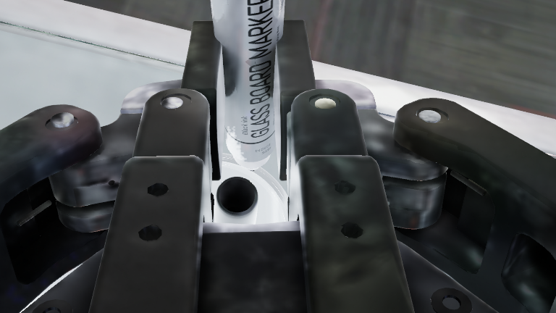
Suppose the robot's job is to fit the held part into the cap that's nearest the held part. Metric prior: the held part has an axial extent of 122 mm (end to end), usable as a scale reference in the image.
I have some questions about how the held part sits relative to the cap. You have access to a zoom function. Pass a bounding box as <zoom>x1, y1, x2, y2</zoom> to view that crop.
<zoom>180, 140, 300, 260</zoom>
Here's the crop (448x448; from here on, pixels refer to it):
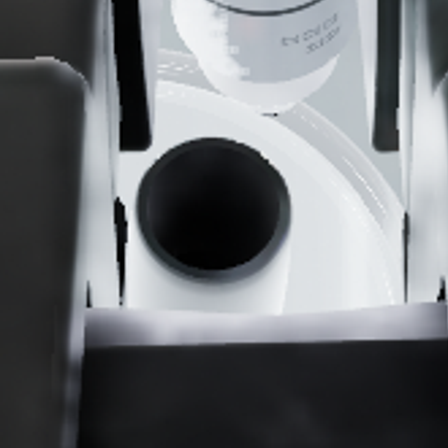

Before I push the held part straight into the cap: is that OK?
No. Tilt the held part's tail end 4.0° to the right, pivoting on its leading end. Move the held part 4.0 mm to the left. Then slide it straight in.

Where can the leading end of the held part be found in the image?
[269, 108]

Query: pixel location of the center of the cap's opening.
[213, 207]

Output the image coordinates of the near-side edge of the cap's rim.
[204, 270]

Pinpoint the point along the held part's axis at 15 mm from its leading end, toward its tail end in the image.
[267, 41]

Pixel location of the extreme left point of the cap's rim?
[146, 198]

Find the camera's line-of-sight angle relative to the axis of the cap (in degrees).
20.2

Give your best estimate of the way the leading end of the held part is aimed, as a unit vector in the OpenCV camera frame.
[-0.03, 0.40, 0.92]

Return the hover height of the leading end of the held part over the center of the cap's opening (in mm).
27.6

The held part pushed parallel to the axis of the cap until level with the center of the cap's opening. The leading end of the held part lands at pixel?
[252, 212]

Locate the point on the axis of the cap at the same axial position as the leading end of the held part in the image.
[225, 103]
